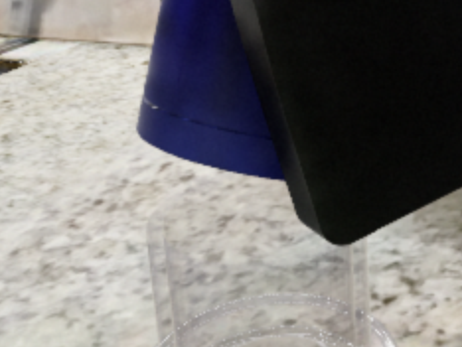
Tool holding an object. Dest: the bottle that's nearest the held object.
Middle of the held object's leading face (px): (270, 148)
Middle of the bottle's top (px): (257, 213)
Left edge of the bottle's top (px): (145, 226)
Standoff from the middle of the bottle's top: 6.6 mm
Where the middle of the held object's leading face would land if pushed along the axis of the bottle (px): (274, 199)
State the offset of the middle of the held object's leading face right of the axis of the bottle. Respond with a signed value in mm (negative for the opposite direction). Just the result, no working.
+2.0
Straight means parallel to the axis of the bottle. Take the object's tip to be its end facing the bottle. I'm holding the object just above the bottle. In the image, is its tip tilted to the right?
No
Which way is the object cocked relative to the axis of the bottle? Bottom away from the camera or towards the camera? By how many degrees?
Towards, 11°
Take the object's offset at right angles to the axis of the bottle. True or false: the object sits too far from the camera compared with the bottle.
True
